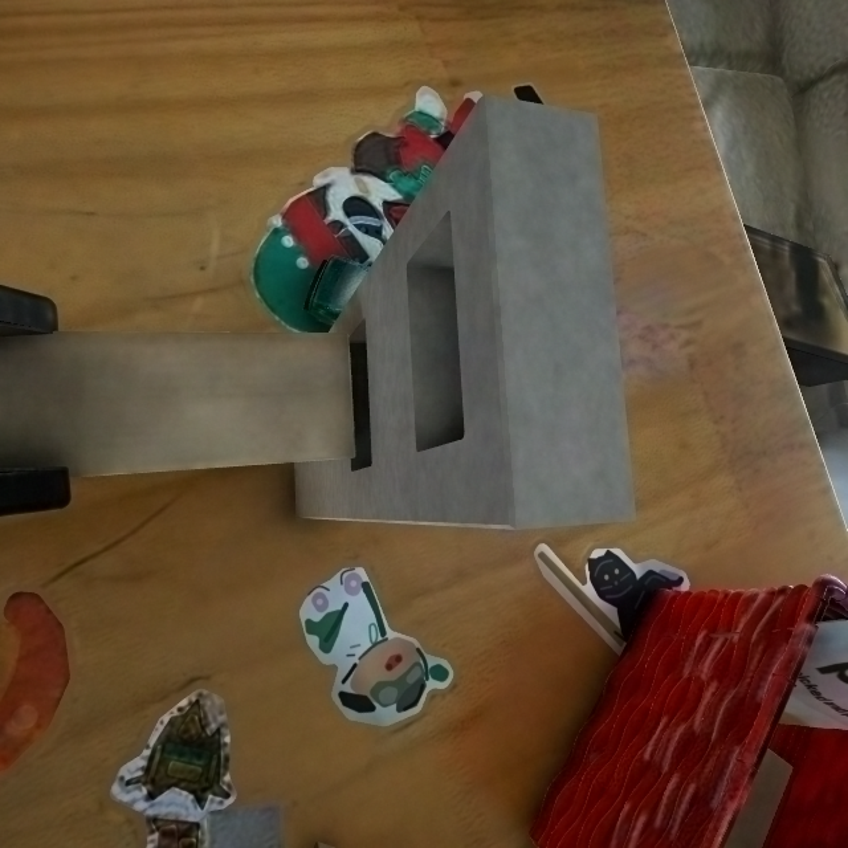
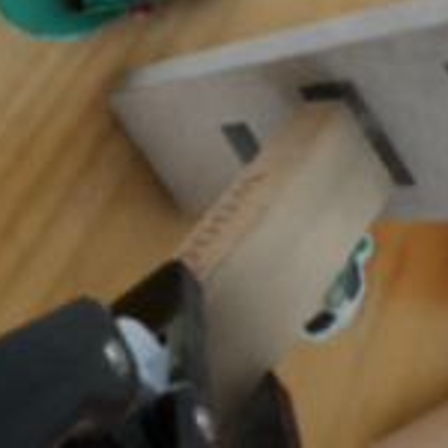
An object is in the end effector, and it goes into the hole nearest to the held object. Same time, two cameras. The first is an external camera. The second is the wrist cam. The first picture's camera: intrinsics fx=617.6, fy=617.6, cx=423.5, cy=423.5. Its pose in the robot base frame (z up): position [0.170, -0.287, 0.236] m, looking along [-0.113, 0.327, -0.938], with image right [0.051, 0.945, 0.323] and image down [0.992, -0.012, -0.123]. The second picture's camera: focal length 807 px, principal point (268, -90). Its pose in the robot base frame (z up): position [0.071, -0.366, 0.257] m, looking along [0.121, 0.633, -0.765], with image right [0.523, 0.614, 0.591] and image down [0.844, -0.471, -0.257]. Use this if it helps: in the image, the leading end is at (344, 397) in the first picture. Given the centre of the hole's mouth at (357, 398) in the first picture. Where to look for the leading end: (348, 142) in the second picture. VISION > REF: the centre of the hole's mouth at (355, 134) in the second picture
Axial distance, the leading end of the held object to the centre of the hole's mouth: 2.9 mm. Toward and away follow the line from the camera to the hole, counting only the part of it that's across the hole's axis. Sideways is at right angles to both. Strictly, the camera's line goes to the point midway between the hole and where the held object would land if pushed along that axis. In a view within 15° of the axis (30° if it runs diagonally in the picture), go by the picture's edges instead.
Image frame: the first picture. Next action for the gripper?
Tilt the object's tail end 2° farther from the camera, pivoting on its leading end. Roll it 5° counterclockwise, as seen from its tail end. Then slide it straight in.
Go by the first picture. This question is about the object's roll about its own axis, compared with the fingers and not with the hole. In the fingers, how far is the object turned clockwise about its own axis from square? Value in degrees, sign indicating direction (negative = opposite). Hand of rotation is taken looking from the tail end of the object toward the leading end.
4
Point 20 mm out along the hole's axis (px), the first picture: (260, 398)
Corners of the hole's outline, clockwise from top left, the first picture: (365, 316), (372, 465), (351, 471), (345, 341)
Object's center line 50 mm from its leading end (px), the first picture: (75, 406)
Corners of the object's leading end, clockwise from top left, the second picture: (301, 100), (345, 98), (397, 185), (351, 182)
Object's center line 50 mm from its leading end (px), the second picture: (217, 318)
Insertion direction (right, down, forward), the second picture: [0.61, -0.47, 0.63]
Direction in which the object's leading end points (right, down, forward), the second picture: [0.57, -0.50, 0.65]
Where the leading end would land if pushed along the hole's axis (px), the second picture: (355, 134)
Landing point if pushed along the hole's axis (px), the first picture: (357, 397)
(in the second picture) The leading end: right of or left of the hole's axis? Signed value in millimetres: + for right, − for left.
-0.1
